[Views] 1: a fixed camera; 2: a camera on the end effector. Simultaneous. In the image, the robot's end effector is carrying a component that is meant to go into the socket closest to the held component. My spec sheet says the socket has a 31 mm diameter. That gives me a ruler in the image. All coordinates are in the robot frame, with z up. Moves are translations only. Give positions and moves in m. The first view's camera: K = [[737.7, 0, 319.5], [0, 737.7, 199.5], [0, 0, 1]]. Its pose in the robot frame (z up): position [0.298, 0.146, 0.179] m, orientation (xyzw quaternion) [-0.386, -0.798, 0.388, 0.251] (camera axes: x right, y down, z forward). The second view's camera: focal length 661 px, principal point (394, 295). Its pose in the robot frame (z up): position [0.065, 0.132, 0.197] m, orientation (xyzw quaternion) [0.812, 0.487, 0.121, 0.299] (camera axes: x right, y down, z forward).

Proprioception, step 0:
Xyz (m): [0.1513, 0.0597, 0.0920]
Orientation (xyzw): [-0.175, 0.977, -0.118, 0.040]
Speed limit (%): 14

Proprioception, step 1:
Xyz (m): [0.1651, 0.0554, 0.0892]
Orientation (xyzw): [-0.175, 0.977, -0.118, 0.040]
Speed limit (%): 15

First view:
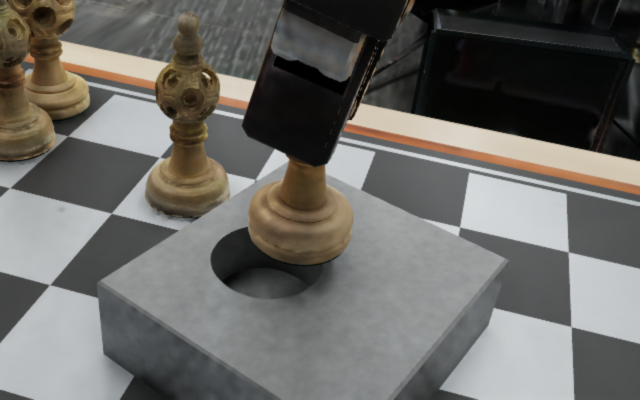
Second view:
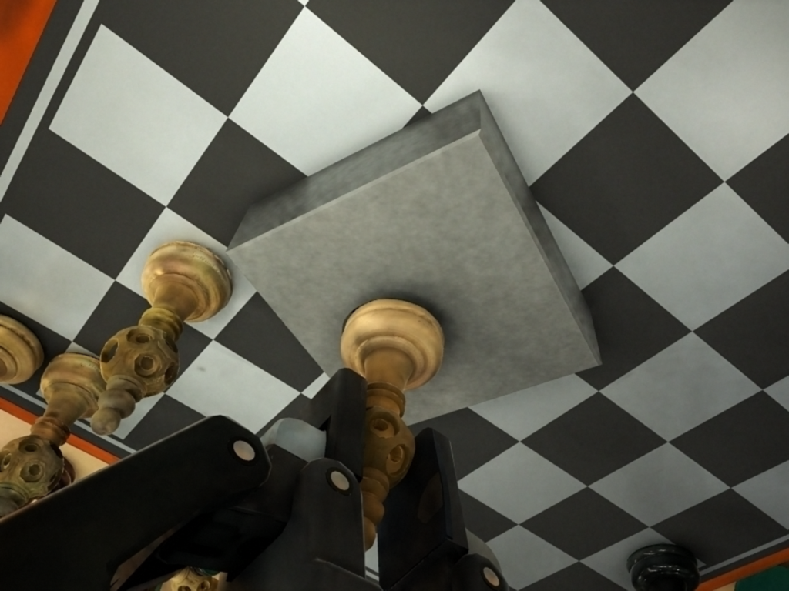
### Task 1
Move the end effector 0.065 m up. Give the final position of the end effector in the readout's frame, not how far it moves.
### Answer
[0.1651, 0.0554, 0.1542]
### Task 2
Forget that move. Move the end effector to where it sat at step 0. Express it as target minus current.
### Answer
[-0.0138, 0.0043, 0.0028]
